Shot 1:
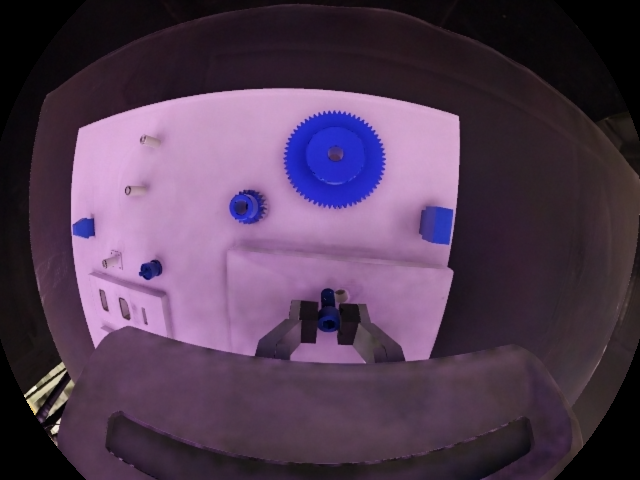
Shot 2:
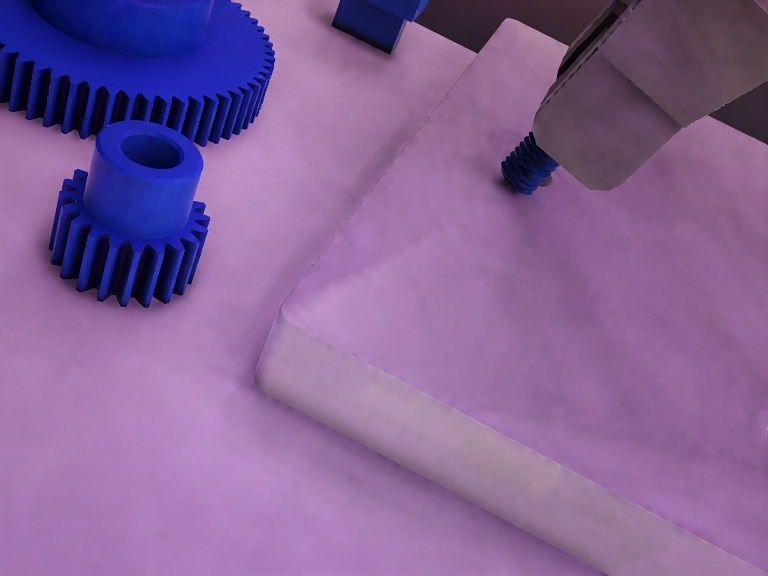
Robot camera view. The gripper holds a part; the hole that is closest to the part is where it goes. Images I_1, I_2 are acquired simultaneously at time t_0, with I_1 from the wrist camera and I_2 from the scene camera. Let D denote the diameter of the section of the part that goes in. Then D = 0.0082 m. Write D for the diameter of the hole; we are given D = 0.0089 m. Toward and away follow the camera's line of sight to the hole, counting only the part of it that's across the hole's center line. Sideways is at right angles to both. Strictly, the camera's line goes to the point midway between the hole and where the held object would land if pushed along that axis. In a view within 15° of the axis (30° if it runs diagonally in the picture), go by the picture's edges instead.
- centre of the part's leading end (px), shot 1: (327, 292)
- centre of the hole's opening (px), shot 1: (340, 296)
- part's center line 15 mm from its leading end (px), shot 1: (328, 309)
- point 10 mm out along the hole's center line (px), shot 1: (341, 302)
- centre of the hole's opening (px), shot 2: (531, 171)
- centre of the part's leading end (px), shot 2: (515, 178)
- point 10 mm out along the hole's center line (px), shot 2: (554, 128)
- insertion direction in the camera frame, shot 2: [-0.34, 0.74, 0.58]
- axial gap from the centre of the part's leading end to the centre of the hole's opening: 1.3 mm
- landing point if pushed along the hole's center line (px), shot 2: (512, 184)
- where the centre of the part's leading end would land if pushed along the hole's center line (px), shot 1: (327, 292)

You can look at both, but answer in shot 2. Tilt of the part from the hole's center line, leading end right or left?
left

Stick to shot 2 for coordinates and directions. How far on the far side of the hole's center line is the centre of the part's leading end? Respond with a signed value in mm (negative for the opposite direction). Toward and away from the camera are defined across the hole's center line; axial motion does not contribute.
-8.5

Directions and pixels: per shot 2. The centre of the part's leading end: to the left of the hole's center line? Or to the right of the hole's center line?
left

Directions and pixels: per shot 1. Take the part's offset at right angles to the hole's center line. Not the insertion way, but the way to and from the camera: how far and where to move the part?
3.6 mm farther from the camera
